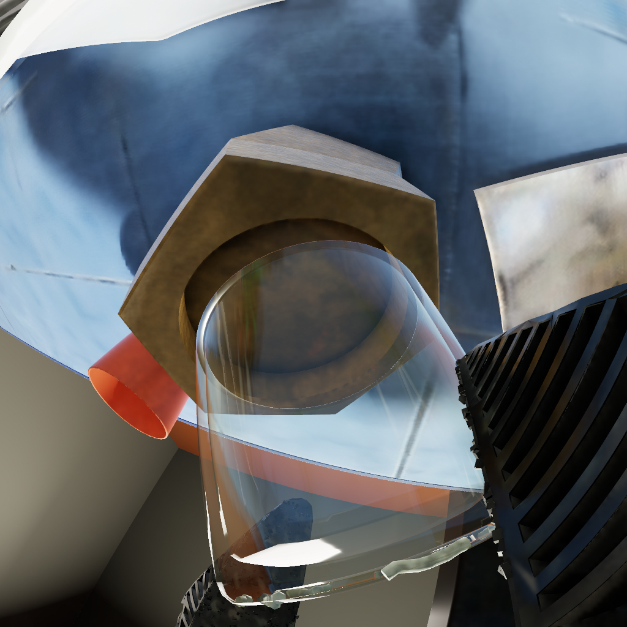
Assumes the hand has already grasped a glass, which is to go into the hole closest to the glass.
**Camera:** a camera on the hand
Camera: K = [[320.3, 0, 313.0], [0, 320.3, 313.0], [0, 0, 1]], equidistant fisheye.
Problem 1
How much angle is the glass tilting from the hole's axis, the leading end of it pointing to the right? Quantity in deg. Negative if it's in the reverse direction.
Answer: -1

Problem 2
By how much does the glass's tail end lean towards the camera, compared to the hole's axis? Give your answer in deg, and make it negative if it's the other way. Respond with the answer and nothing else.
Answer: -1

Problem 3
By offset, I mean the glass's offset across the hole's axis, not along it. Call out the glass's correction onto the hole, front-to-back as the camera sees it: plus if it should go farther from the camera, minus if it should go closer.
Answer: -1.1 mm

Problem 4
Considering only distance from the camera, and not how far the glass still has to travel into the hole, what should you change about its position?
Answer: Move it closer to the camera

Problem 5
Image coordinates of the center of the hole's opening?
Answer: [297, 329]

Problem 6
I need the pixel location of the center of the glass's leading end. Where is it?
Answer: [316, 346]

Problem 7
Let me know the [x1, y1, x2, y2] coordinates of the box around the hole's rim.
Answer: [178, 218, 406, 399]

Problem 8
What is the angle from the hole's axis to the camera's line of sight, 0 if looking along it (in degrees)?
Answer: 43

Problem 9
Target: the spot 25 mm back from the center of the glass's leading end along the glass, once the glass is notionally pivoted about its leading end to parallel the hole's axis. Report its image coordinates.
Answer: [334, 411]

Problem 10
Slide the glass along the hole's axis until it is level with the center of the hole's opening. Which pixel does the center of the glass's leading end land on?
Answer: [311, 328]
